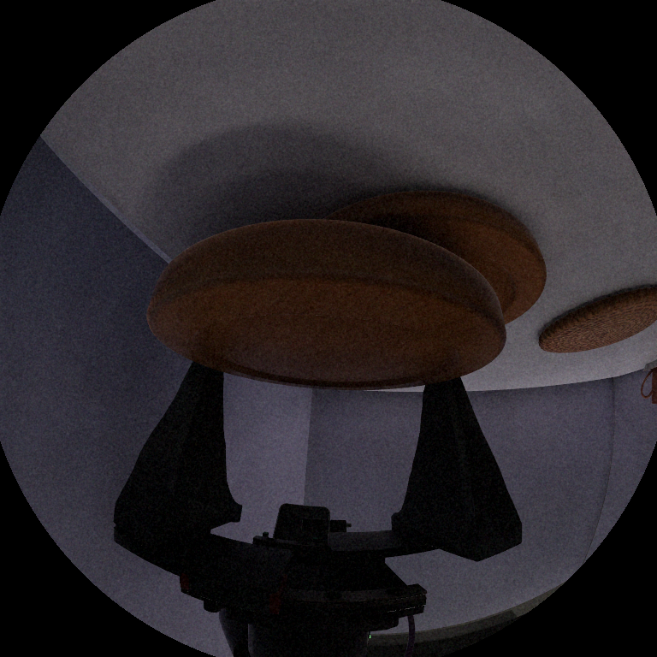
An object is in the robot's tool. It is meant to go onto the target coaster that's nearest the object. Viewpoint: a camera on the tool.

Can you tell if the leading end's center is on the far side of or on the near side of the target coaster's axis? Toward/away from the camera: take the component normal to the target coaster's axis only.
Near side
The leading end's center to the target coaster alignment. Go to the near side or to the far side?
Far side
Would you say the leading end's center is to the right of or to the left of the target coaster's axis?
Left
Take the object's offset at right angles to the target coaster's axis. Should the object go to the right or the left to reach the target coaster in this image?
The right
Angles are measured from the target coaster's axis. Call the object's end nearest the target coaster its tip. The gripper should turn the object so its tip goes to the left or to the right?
So the tip goes to the right.
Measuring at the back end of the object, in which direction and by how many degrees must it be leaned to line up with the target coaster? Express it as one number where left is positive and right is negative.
+1.8°
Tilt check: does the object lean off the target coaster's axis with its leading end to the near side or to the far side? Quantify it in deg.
3.0° to the far side
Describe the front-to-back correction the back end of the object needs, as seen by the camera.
Leaning away from the camera
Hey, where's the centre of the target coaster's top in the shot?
(415, 310)
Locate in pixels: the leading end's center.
(326, 342)
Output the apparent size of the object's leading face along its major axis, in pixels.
343
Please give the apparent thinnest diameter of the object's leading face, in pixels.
156
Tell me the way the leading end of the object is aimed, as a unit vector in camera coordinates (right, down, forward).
[0.06, -0.93, 0.37]
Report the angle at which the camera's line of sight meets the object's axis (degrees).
72.0
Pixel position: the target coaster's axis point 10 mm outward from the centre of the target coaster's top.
(416, 337)
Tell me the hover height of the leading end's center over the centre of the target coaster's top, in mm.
15.8
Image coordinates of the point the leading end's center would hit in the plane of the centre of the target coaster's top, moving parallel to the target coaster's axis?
(330, 292)
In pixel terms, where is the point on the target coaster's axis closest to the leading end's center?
(417, 355)
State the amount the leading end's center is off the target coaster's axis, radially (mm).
30.3
